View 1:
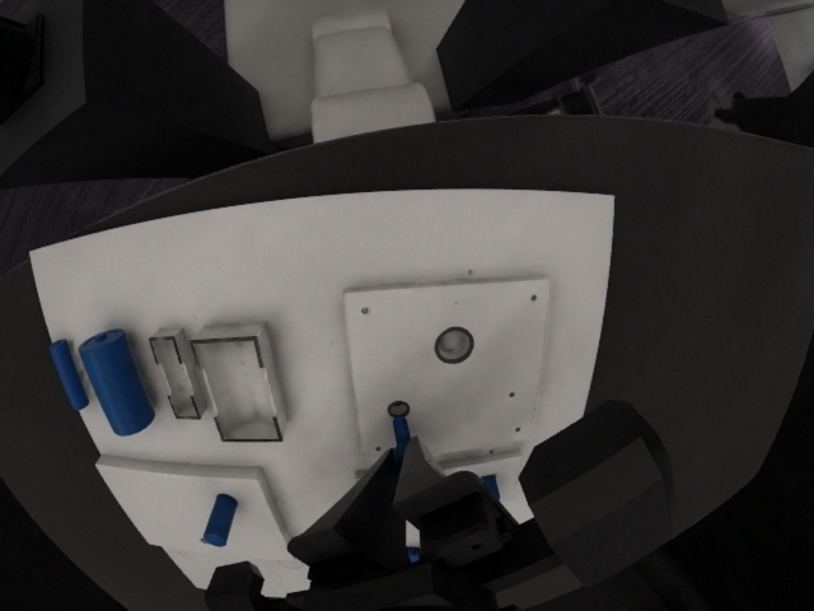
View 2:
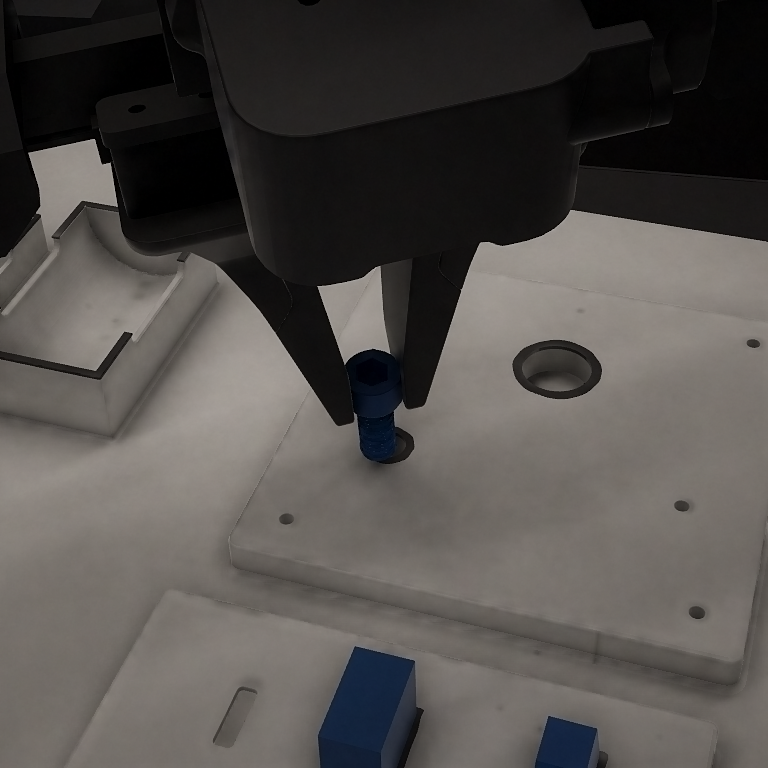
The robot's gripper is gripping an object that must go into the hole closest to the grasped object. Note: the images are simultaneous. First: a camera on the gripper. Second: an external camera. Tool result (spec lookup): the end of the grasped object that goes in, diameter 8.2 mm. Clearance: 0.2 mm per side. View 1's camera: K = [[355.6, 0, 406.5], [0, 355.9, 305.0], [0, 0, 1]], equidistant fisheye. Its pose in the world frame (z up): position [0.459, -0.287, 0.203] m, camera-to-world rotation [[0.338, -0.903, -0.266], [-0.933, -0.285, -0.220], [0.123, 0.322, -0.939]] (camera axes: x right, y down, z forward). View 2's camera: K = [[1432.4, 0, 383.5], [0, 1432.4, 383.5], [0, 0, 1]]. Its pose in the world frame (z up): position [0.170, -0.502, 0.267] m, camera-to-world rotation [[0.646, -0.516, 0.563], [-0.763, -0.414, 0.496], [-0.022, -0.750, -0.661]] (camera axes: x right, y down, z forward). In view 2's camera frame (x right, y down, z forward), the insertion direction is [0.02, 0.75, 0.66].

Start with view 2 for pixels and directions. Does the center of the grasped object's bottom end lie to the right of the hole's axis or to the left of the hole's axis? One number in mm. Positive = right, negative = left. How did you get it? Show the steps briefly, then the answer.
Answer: Leading end at (378, 447), hole at (386, 444)
Gap along the axis ≈ 3.7 mm
Pushed straight in, it lands at (379, 459)
Its miss has a component of 8.3 px left
Scale that way ≈ 4.32 px/mm
Offset = 8.3 / 4.32 = 1.9 mm
Answer: -1.9

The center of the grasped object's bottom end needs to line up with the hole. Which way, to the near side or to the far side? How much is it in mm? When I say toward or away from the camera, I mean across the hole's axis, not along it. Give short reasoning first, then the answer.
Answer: View 2: leading end at (378, 447), hole at (386, 444)
View 1: leading end at (399, 421), hole at (398, 409)
Let g be the gap along the axis, d the offset away from view 2's camera, and s the offset to the right in view 2
s ≈ -1.9 mm
In view 2 it looks -0.7 mm out along the axis: 0.72 g + 0.69 d = -0.7
In view 1 it looks 6.5 mm out along the axis: 0.59 g - 0.78 d - 0.2 s = 6.5
Solving: g = 3.8 mm, d = -5.0 mm
Answer: Far side, 5.0 mm

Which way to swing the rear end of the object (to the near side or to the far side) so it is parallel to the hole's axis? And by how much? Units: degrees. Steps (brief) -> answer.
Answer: If it were straight, the object would be seen about 46° from end-on
It's seen about 34° from end-on
Its rear end leans 46 - 34 = 12° to the near side, so its leading end points to the far side
Answer: Far side, 12°

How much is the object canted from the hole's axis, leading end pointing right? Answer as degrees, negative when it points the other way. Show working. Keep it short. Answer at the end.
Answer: Leading end at (378, 447)
20 mm back along its center line: (374, 396)
If it were straight, that would be at (376, 382)
The difference has a component of 2.6 px left
At about 4.58 px/mm, that's 2.6 / 4.58 = 0.6 mm
Its rear end leans asin(0.6 / 20) = 2° that way, so its leading end points right
Answer: 2
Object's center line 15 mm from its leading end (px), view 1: (403, 441)
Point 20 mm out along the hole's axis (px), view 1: (402, 431)
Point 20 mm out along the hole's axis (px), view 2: (385, 379)
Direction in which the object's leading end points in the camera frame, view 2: [0.05, 0.60, 0.80]
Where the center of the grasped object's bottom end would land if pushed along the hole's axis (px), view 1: (398, 417)
